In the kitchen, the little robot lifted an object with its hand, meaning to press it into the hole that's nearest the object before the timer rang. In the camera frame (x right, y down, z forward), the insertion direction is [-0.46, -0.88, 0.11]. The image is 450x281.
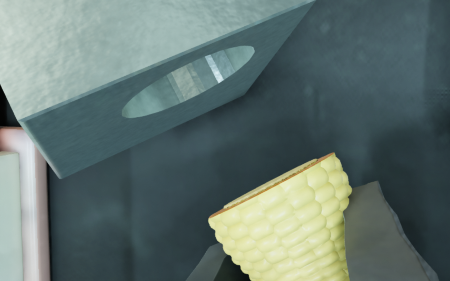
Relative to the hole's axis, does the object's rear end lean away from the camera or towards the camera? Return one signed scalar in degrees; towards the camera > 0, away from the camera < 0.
-1
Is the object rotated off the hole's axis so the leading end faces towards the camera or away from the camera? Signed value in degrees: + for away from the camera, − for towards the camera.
-1
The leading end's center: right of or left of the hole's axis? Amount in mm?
Right, 7 mm
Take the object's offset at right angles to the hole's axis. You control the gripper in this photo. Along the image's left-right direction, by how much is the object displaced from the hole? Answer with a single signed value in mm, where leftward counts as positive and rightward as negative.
-7 mm
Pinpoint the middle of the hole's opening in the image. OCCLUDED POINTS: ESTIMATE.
[189, 83]
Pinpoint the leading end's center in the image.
[269, 182]
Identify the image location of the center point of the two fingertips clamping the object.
[304, 216]
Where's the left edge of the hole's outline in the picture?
[123, 116]
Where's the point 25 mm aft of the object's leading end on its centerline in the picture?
[313, 267]
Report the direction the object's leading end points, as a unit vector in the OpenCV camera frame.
[-0.46, -0.88, 0.09]
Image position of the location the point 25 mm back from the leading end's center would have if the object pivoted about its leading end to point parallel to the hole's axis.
[314, 267]
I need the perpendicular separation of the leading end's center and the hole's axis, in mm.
8 mm
